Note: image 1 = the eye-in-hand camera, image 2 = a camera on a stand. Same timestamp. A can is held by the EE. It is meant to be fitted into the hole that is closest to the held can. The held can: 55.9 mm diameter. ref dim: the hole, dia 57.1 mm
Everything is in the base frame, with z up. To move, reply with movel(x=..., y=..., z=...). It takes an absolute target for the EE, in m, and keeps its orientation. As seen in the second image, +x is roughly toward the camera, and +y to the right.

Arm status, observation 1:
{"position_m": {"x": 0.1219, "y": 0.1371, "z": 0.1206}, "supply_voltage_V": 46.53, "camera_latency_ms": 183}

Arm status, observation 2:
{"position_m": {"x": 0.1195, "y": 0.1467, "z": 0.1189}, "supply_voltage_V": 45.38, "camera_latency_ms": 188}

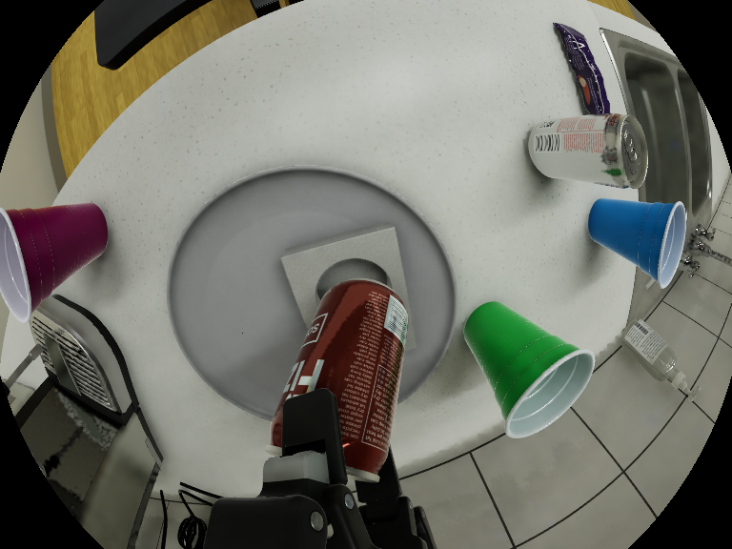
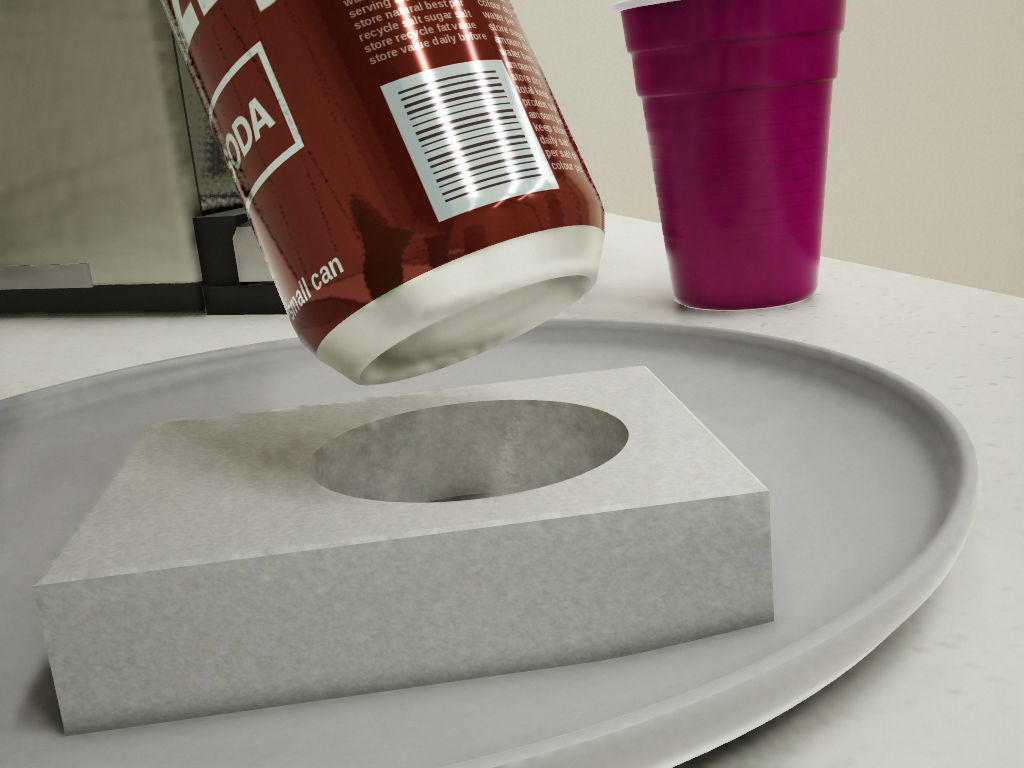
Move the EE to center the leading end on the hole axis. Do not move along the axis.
movel(x=0.1123, y=0.1430, z=0.1189)
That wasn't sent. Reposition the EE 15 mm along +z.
movel(x=0.1195, y=0.1467, z=0.1339)
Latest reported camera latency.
188 ms
